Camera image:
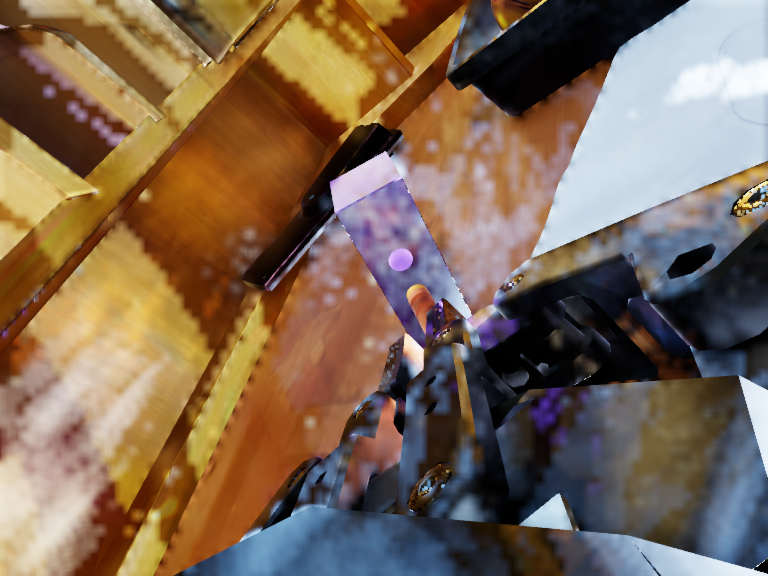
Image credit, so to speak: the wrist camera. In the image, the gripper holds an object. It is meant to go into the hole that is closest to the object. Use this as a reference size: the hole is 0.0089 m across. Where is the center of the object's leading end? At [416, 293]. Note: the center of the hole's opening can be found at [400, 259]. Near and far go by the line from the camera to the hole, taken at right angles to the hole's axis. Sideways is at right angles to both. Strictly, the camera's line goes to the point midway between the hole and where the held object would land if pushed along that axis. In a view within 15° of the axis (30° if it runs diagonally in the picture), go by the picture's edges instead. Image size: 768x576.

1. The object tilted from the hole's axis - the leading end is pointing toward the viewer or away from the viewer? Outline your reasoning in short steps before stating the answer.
Leading end at [416, 293]
10 mm back along its center line: [425, 308]
If it were straight, that would be at [422, 306]
The difference has a component of 3.2 px away from the viewer
At about 2.55 px/mm, that's 3.2 / 2.55 = 1.3 mm
Its back end leans asin(1.3 / 10) = 7° that way, so its leading end points toward the viewer
Answer: toward
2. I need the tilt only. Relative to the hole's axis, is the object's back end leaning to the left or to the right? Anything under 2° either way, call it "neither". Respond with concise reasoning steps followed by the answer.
Leading end at [416, 293]
10 mm back along its center line: [425, 308]
If it were straight, that would be at [422, 306]
The difference has a component of 2.1 px to the right
At about 2.99 px/mm, that's 2.1 / 2.99 = 0.7 mm
Its back end leans asin(0.7 / 10) = 4° that way, so its leading end points to the left
Answer: right
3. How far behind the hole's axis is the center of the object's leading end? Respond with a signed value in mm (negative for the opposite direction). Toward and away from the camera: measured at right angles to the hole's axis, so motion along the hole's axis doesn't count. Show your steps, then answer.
Leading end at [416, 293], hole at [400, 259]
Gap along the axis ≈ 13.6 mm
Pushed straight in, it lands at [409, 276]
Its miss has a component of 18.5 px away from the viewer
Scale that way ≈ 2.41 px/mm
Offset = 18.5 / 2.41 = 7.7 mm
Answer: 7.7
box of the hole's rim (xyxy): [388, 248, 412, 270]
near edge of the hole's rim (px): [396, 249]
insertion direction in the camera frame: [-0.14, -0.45, 0.88]
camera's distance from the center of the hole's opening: 19.6 cm
